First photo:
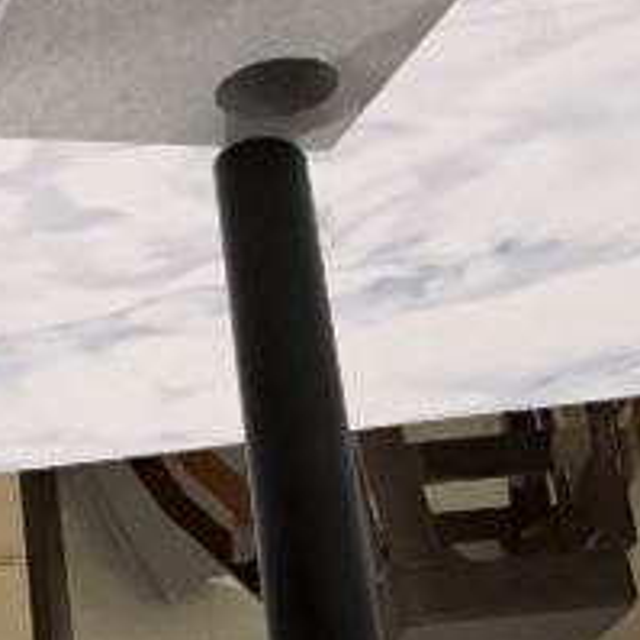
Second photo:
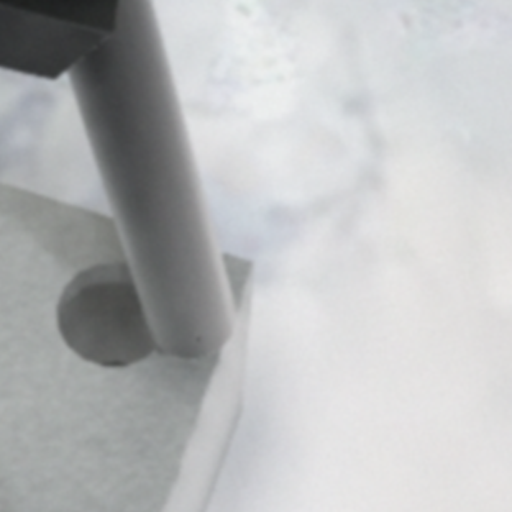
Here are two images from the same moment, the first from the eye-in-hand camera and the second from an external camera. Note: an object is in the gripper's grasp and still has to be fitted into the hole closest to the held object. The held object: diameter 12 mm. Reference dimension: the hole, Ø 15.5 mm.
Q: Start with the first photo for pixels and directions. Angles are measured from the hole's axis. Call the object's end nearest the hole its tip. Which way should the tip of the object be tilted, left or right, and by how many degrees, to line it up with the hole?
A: Left, 2 degrees
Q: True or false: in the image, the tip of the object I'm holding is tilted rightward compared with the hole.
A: True
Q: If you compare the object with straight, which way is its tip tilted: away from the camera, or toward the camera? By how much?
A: Away from the camera, 7 degrees
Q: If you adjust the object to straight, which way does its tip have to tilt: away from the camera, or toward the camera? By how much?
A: Toward the camera, 7 degrees
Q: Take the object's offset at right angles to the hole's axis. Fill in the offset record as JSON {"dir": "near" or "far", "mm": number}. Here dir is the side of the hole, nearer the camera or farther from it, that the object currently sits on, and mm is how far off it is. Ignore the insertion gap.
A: {"dir": "far", "mm": 10.5}
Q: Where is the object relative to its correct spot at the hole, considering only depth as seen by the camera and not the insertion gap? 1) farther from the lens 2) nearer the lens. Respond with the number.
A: 1
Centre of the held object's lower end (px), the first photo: (258, 160)
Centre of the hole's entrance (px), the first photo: (276, 88)
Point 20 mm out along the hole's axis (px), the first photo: (306, 237)
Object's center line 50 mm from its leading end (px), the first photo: (311, 544)
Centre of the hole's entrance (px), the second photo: (113, 314)
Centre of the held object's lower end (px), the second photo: (192, 319)
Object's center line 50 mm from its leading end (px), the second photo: (154, 188)
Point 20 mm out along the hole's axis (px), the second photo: (114, 256)
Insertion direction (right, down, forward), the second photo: [0.00, 0.38, 0.92]
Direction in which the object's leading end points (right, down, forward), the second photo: [0.12, 0.33, 0.94]
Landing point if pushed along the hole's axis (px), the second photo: (192, 331)
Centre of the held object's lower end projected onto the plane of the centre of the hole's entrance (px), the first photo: (253, 131)
